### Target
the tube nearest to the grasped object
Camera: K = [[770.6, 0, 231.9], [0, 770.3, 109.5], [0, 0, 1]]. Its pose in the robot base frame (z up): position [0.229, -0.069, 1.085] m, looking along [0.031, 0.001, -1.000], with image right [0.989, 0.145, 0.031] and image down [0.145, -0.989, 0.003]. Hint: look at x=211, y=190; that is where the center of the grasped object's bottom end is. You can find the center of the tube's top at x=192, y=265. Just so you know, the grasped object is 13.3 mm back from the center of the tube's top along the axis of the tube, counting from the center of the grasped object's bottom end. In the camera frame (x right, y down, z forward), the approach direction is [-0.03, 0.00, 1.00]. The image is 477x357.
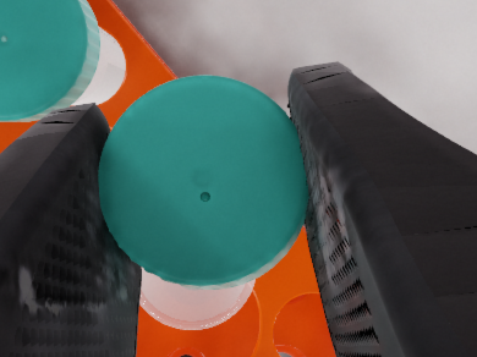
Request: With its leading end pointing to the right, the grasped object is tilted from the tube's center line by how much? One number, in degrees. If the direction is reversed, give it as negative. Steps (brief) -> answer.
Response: Leading end at x=211, y=190
10 mm back along its center line: x=202, y=176
If it were straight, that would be at x=212, y=201
The difference has a component of 9.8 px to the left
At about 10.24 px/mm, that's 9.8 / 10.24 = 1.0 mm
Its tail end leans asin(1.0 / 10) = 6° that way, so its leading end points to the right
Answer: 6
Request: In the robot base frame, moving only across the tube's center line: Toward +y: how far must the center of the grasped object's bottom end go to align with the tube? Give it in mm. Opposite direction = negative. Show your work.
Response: Move to the right ≈ -2.4 mm, along [0.99, 0.15, 0.00]
Move toward the bottom of the picture ≈ 11.0 mm, along [0.15, -0.99, 0.00]
y: -2.4 × 0.15 + 11.0 × -0.99 = -11.2 mm
Answer: -11.2
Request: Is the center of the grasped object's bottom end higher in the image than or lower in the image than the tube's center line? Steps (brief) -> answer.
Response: Leading end at x=211, y=190, tube at x=192, y=265
Gap along the axis ≈ 13.3 mm
Pushed straight on, it lands at x=211, y=179
Its miss has a component of 86.0 px toward the top of the picture
Scale that way ≈ 7.82 px/mm
Offset = 86.0 / 7.82 = 11.0 mm
Answer: Higher
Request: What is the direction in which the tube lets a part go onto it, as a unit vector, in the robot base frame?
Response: [0.00, 0.00, -1.00]
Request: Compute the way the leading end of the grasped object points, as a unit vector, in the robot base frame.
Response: [0.13, -0.22, -0.97]
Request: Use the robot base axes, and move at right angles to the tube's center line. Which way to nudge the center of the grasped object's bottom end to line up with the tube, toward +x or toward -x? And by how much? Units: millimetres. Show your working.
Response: Move to the right ≈ -2.4 mm, along [0.99, 0.15, 0.00]
Move toward the bottom of the picture ≈ 11.0 mm, along [0.15, -0.99, 0.00]
x: -2.4 × 0.99 + 11.0 × 0.15 = -0.7 mm
Answer: 0.7 mm -x
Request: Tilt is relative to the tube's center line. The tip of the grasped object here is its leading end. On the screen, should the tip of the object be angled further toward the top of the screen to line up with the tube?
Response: Yes
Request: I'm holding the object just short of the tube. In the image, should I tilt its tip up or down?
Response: Up
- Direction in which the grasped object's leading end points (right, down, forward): [0.07, 0.23, 0.97]
